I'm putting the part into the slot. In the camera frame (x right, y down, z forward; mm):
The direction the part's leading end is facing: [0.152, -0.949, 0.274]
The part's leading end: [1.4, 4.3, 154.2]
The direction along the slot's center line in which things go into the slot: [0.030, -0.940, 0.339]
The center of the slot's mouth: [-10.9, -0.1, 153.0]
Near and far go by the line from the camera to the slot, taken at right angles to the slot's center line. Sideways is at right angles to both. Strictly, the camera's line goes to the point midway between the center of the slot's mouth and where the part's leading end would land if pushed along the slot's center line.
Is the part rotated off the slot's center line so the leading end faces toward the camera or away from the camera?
toward
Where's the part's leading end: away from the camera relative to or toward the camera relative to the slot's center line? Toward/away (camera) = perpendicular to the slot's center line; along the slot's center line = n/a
away
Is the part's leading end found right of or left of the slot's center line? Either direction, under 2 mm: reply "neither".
right
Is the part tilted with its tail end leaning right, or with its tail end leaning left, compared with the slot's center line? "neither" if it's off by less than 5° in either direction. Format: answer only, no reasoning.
left
